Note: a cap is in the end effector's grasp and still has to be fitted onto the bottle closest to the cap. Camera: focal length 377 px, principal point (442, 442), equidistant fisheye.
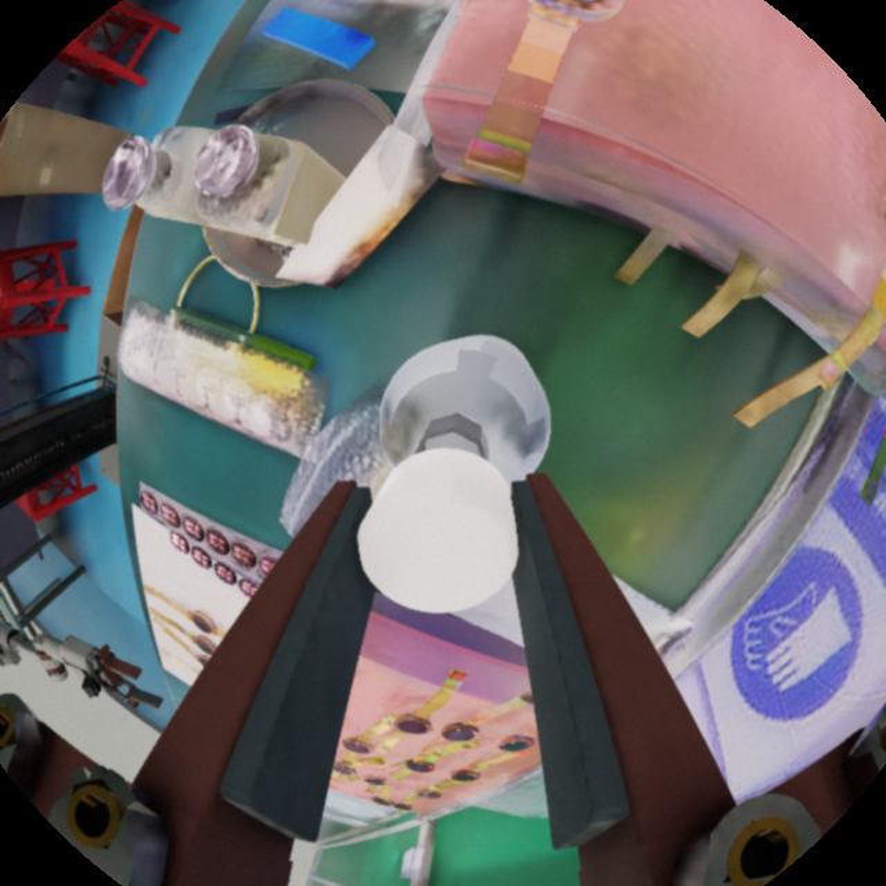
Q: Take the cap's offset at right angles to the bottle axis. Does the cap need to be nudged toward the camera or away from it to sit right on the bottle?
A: Away from it
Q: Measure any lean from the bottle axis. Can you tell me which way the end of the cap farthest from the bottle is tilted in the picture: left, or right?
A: Right
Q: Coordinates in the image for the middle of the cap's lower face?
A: (445, 509)
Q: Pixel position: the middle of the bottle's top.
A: (450, 464)
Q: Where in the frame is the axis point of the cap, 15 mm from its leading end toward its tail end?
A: (442, 553)
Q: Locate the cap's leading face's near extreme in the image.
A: (458, 448)
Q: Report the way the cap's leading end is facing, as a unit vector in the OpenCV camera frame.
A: [0.04, -0.37, 0.93]
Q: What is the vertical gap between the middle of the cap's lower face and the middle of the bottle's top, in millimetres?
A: 35 mm
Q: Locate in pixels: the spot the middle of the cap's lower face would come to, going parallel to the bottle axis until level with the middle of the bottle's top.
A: (457, 448)
